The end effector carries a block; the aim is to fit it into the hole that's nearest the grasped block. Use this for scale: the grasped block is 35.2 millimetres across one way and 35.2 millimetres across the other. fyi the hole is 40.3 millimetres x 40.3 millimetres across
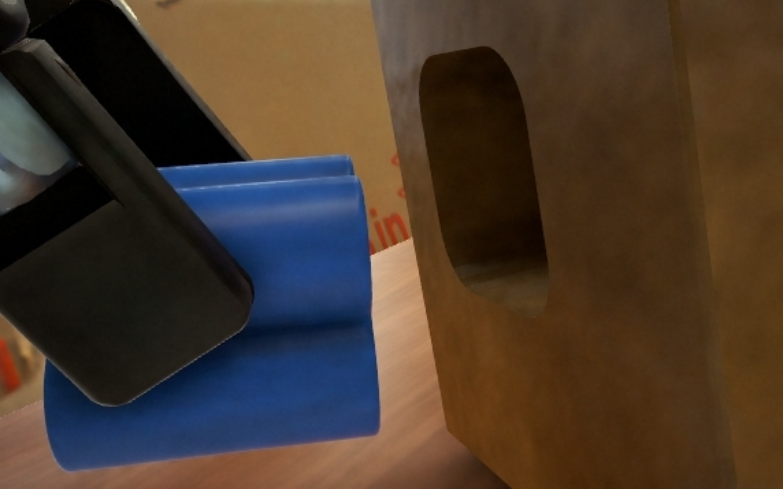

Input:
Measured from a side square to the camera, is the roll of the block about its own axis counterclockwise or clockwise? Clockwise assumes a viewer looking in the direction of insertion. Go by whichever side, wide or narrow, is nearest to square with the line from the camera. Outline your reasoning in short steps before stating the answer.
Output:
Across its leading end, its midline runs from (355, 164) to (371, 401)
Square to the camera, that would run from (353, 164) to (374, 412)
So it's rolled about 18° clockwise
=> Clockwise

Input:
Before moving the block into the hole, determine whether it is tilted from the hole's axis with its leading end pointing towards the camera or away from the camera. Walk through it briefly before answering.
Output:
If it were straight, the block would be seen about 76° from end-on
It's seen about 87° from end-on
Its back end leans 87 - 76 = 11° away from the camera, so its leading end points towards the camera
=> Towards

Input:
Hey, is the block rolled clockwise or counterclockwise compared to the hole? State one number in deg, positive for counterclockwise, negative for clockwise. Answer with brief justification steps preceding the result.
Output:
Across its leading end, its midline runs from (355, 164) to (371, 401)
Matched to the hole, that would run from (354, 163) to (372, 405)
So it's rolled about 5° clockwise
=> -5

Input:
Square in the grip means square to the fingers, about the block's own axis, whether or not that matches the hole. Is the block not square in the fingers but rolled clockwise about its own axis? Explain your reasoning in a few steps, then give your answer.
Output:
Across its leading end, its midline runs from (355, 164) to (371, 401)
Square in the fingers, that would run from (357, 170) to (369, 390)
So it's rolled about 10° counterclockwise
=> No

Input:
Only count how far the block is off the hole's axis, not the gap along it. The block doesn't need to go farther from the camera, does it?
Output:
Yes, it does.
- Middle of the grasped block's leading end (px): (363, 287)
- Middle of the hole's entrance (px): (476, 180)
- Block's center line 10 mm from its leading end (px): (292, 293)
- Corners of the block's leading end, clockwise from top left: (347, 145), (366, 190), (384, 461), (361, 355)
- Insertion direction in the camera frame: [0.92, -0.22, 0.33]
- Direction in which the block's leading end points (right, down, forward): [0.99, -0.08, 0.15]
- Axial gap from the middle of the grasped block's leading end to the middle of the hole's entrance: 22.6 mm
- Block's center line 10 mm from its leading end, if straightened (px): (295, 304)
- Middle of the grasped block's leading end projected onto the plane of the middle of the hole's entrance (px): (506, 249)
